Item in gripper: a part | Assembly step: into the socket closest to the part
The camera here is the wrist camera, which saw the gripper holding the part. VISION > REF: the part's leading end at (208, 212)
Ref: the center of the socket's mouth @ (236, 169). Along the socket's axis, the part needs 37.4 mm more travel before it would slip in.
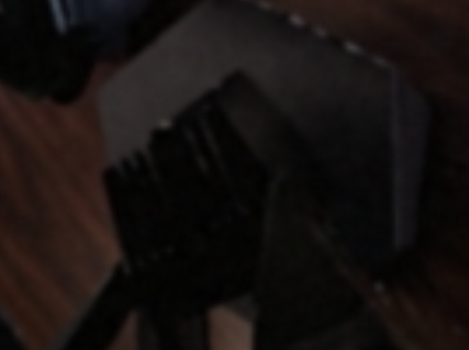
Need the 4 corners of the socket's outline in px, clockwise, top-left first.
(140, 140), (251, 59), (343, 201), (223, 265)
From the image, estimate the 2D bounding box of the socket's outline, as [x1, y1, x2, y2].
[140, 59, 343, 265]
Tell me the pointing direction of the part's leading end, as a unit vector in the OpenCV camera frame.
[0.21, -0.31, 0.93]
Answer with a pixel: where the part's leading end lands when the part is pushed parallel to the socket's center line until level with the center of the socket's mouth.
(247, 177)
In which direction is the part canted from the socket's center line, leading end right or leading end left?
Left
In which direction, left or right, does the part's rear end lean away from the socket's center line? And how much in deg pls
Right, 7°
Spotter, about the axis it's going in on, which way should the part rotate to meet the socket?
Counterclockwise
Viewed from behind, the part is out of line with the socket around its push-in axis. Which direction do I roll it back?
Counterclockwise
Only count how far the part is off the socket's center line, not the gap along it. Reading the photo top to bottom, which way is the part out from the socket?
Toward the bottom
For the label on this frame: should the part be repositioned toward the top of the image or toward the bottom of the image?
Top
